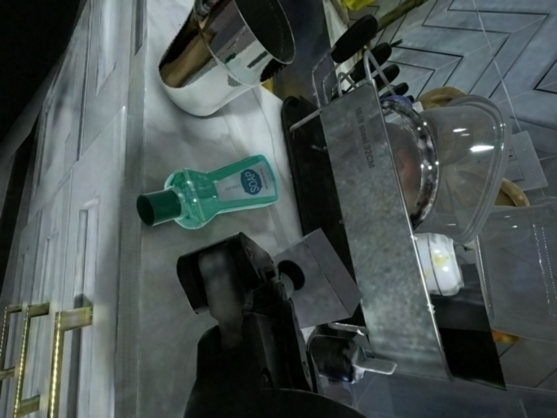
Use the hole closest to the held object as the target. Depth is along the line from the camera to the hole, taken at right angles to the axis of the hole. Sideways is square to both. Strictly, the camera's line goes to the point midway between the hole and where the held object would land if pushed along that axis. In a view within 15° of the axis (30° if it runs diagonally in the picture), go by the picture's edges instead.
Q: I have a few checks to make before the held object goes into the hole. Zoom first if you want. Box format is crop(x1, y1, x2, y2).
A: crop(230, 260, 330, 360)
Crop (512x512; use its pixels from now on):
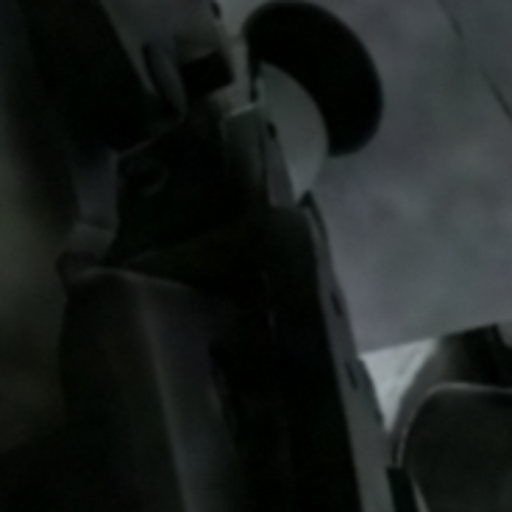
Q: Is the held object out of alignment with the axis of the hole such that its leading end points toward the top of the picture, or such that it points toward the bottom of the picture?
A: Up
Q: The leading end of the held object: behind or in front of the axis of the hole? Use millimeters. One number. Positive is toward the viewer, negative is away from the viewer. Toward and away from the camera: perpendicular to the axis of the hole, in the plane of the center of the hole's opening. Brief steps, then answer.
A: Leading end at [262, 123], hole at [307, 77]
Gap along the axis ≈ 3.3 mm
Pushed straight in, it lands at [273, 112]
Its miss has a component of 48.3 px away from the viewer
Scale that way ≈ 4.59 px/mm
Offset = 48.3 / 4.59 = 10.5 mm
Answer: -10.5
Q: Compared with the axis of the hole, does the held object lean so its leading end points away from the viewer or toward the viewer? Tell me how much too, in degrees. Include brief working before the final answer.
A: If it were straight, the held object would be seen about 46° from end-on
It's seen about 44° from end-on
Its back end leans 46 - 44 = 2° toward the viewer, so its leading end points away from the viewer
Answer: Away, 2°
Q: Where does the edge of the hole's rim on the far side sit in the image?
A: [266, 115]
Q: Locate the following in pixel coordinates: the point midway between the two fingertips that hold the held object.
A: [214, 156]
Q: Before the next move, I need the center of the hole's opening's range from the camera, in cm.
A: 19.6 cm
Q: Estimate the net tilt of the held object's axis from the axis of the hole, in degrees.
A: 6°
